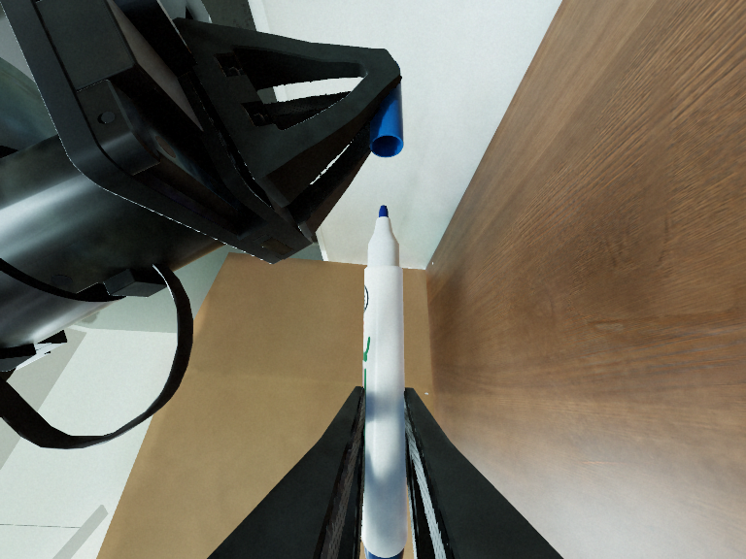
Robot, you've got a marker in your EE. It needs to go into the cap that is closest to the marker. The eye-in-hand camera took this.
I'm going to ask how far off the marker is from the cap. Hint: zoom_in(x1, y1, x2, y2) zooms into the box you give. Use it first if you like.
zoom_in(260, 80, 490, 310)
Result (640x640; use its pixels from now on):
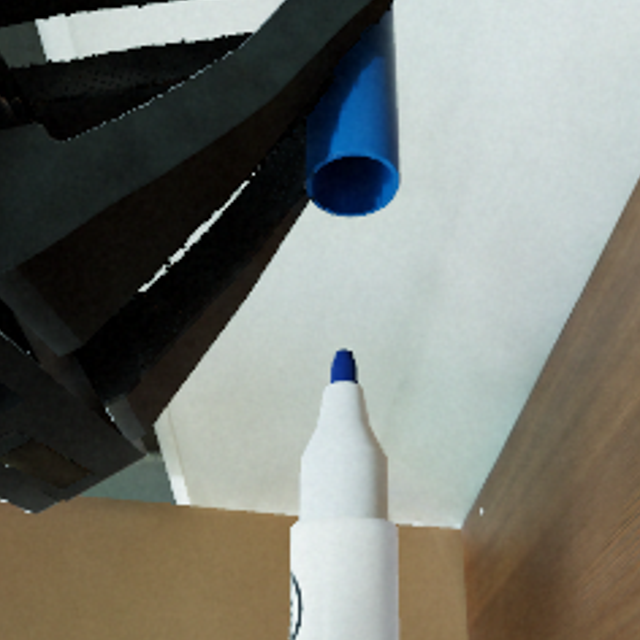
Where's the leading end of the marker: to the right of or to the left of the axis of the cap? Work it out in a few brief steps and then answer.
Leading end at (343, 348), cap at (352, 186)
Gap along the axis ≈ 29.4 mm
Pushed straight in, it lands at (341, 172)
Its miss has a component of 11.0 px to the left
Scale that way ≈ 6.26 px/mm
Offset = 11.0 / 6.26 = 1.8 mm
So: Left
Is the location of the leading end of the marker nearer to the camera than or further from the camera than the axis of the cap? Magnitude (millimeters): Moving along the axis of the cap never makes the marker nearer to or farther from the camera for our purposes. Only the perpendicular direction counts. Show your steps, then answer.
Leading end at (343, 348), cap at (352, 186)
Gap along the axis ≈ 29.4 mm
Pushed straight in, it lands at (341, 172)
Its miss has a component of 14.3 px nearer to the camera
Scale that way ≈ 4.47 px/mm
Offset = 14.3 / 4.47 = 3.2 mm
So: Nearer, 3.2 mm
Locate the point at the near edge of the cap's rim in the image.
(352, 155)
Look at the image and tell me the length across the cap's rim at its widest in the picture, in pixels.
83 px
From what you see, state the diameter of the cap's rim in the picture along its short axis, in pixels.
58 px
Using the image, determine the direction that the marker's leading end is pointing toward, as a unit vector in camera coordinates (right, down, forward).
[0.01, -0.99, 0.14]
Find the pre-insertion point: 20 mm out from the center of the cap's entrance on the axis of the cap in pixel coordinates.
(354, 301)
